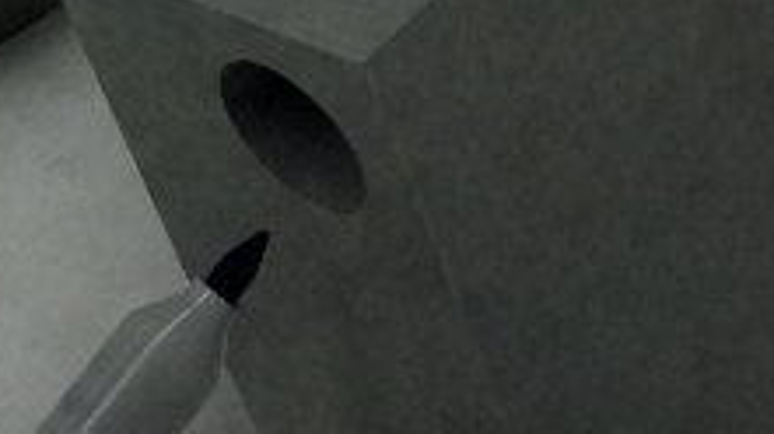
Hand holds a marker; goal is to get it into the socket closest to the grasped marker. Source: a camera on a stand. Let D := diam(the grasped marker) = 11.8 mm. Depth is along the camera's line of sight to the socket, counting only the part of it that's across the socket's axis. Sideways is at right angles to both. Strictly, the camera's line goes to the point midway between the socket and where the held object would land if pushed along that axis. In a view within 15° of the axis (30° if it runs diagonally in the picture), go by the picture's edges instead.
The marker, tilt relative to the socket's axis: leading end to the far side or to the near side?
Near side
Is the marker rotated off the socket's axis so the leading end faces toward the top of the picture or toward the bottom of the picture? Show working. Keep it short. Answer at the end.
Leading end at [267, 230]
10 mm back along its center line: [198, 318]
If it were straight, that would be at [191, 303]
The difference has a component of 15.6 px toward the bottom of the picture
At about 11.43 px/mm, that's 15.6 / 11.43 = 1.4 mm
Its tail end leans asin(1.4 / 10) = 8° that way, so its leading end points toward the top of the picture
So: Up
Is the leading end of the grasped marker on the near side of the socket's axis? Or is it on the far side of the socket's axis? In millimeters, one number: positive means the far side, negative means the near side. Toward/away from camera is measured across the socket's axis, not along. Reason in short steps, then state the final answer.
Leading end at [267, 230], socket at [292, 137]
Gap along the axis ≈ 4.4 mm
Pushed straight in, it lands at [300, 199]
Its miss has a component of 36.5 px to the far side
Scale that way ≈ 4.62 px/mm
Offset = 36.5 / 4.62 = 7.9 mm
So: 7.9
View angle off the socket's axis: 66°
